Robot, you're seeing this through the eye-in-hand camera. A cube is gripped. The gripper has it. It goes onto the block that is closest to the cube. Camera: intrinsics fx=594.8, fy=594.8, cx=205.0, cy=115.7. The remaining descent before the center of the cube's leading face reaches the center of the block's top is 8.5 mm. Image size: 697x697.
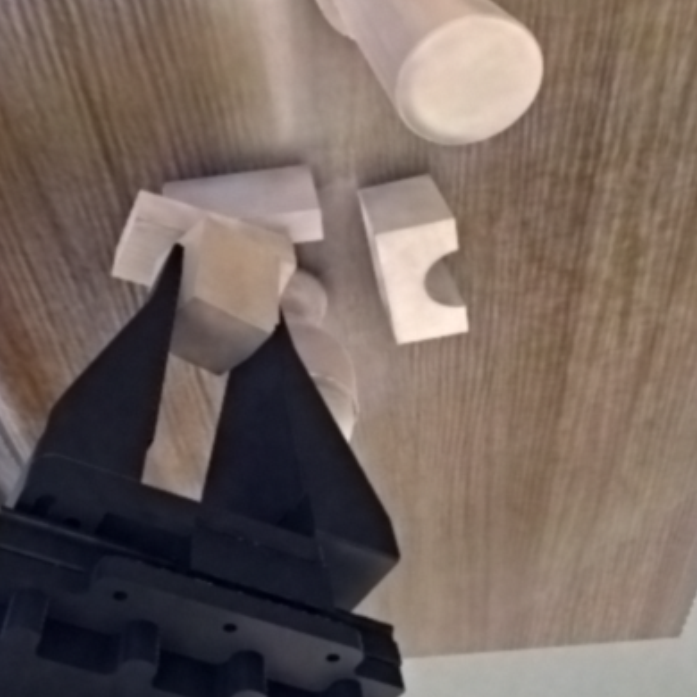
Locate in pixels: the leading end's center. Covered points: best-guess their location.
(216, 258)
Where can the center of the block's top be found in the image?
(204, 271)
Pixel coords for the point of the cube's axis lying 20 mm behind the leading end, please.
(209, 308)
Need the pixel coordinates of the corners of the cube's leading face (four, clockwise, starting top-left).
(201, 212), (280, 256), (230, 299), (156, 260)
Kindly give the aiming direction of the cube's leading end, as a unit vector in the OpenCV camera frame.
[0.13, -0.57, 0.81]
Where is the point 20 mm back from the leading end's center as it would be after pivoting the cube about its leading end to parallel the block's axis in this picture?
(217, 303)
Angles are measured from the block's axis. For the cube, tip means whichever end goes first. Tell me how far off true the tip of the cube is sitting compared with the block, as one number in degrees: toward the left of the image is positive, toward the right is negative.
-7°
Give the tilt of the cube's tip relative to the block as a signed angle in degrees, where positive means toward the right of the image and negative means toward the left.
+7°
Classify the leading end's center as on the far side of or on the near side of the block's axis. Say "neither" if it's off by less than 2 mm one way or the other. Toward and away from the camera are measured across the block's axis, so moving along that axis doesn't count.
near side
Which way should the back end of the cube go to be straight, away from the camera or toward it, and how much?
Toward the camera, 6 degrees.
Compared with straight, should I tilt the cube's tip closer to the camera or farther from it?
Farther from the camera.
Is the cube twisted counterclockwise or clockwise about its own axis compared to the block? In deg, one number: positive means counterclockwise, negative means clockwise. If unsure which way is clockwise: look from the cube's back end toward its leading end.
-12
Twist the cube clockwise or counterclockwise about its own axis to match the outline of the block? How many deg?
12 degrees counterclockwise
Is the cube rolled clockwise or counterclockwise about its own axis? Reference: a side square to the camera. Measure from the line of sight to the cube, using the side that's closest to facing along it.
clockwise
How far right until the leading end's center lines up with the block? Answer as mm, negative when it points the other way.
-4.1
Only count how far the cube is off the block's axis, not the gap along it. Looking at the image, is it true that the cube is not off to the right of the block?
No
